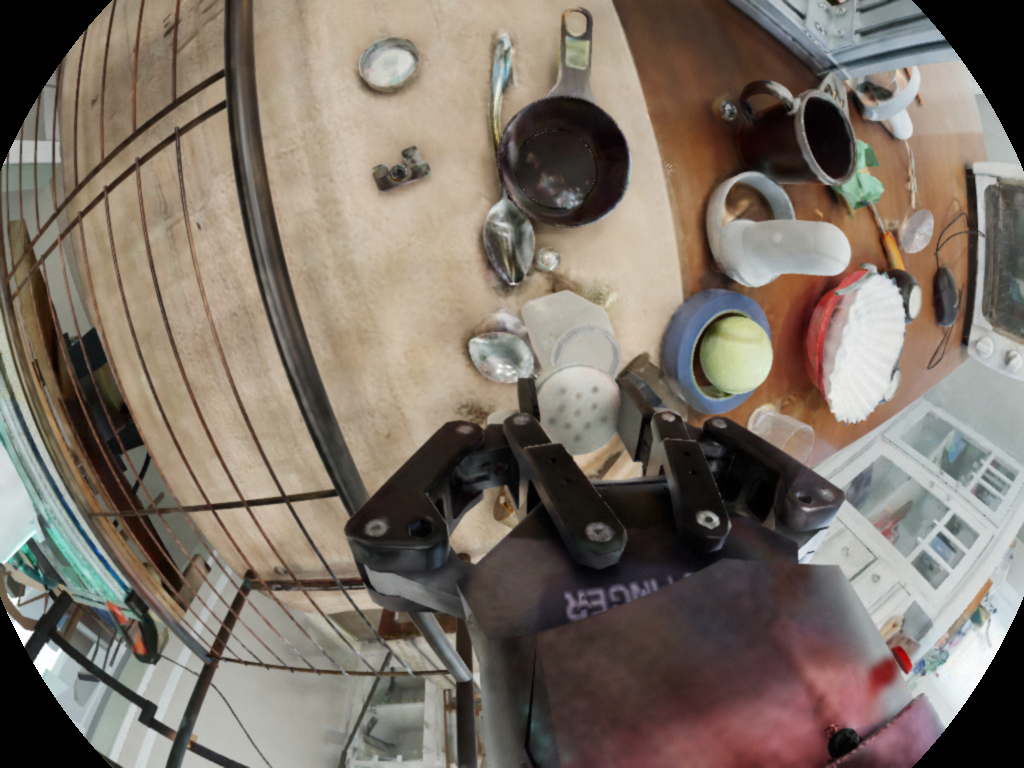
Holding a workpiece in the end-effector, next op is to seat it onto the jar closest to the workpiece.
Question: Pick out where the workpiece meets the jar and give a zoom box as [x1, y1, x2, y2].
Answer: [470, 300, 690, 520]
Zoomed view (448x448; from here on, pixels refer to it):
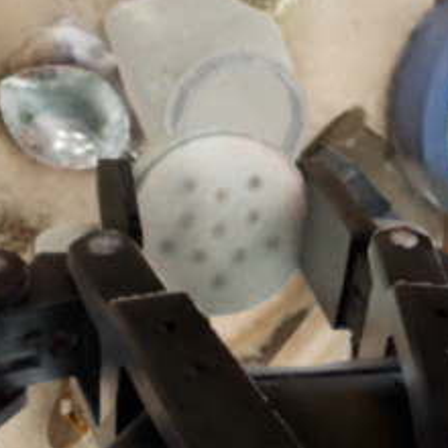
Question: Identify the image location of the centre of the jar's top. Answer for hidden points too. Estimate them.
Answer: (245, 126)
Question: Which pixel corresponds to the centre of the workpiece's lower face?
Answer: (206, 211)
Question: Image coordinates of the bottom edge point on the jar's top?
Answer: (240, 191)
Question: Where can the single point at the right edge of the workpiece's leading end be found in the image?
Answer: (292, 208)
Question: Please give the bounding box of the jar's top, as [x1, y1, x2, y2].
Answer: [177, 58, 309, 191]
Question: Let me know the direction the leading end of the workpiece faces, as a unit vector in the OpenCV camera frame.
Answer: [-0.04, -0.16, 0.99]
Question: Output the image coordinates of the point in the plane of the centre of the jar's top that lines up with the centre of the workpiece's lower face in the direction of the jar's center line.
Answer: (184, 173)
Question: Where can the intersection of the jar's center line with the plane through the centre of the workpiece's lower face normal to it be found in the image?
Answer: (274, 159)
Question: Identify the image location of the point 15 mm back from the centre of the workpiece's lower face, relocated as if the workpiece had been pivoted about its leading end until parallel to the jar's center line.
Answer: (222, 240)
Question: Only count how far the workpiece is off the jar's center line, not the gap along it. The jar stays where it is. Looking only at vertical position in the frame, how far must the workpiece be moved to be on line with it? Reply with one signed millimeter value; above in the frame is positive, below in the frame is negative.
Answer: +12.2 mm
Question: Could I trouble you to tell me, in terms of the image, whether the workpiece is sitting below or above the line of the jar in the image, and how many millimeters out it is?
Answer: Below, 12.2 mm
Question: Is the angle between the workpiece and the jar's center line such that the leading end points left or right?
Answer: right
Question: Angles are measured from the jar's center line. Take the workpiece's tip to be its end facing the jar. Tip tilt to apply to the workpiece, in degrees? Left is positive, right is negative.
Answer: +3°
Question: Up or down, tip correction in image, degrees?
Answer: Up 12°
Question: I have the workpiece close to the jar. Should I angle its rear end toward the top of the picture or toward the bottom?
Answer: Bottom
